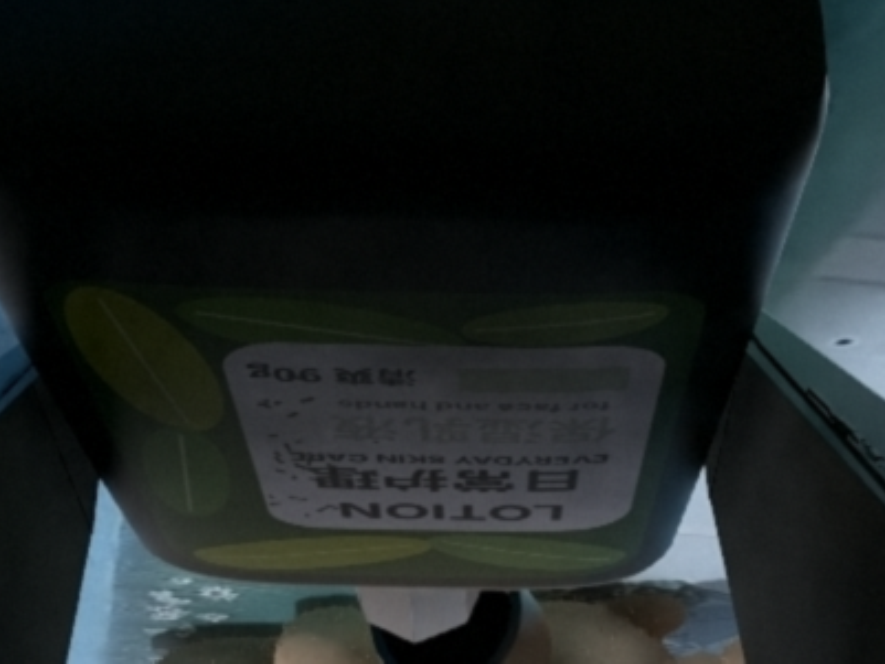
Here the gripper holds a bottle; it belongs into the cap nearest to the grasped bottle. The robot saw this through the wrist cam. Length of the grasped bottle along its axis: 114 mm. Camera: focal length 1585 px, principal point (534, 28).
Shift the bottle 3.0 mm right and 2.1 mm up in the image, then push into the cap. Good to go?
Not yet. That move goes the wrong way. Swing the bottle's back end 12° left, pivoting on its leading end. Move the bottle 3.0 mm left and 2.1 mm up in the image. Then guide it straight in.
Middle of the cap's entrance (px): (445, 610)
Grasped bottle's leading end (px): (418, 570)
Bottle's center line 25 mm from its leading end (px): (412, 500)
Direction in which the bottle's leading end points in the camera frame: [-0.03, 0.58, 0.81]
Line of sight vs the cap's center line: 19°
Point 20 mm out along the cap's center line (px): (409, 570)
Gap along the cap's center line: 27.3 mm
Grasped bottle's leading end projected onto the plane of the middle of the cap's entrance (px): (466, 625)
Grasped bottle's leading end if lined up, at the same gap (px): (395, 554)
